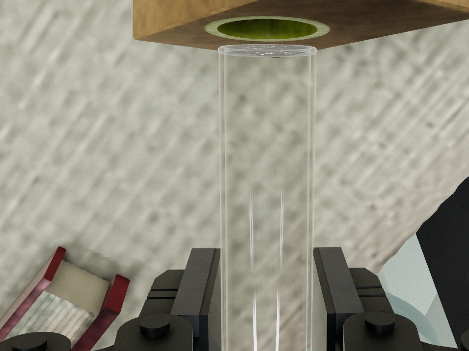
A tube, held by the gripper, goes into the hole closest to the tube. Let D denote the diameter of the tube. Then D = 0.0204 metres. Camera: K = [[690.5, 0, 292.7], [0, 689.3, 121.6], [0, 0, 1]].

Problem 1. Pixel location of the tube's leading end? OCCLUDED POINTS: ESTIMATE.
(267, 46)
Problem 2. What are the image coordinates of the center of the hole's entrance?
(267, 29)
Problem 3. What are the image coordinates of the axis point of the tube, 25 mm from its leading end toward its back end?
(267, 165)
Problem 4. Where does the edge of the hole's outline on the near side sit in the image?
(267, 18)
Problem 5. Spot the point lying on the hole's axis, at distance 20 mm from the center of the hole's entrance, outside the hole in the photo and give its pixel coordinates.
(267, 123)
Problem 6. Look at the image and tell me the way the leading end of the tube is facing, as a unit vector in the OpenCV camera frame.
[0.01, -0.99, -0.17]
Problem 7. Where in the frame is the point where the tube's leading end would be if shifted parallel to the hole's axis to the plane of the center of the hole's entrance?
(267, 25)
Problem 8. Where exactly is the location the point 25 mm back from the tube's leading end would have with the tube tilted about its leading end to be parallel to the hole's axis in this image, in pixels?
(267, 168)
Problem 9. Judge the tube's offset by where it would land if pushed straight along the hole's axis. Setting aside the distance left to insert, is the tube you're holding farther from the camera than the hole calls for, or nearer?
Nearer
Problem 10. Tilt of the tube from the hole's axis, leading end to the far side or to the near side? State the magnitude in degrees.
14 degrees to the near side
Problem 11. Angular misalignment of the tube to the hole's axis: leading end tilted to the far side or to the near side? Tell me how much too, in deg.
14 degrees to the near side
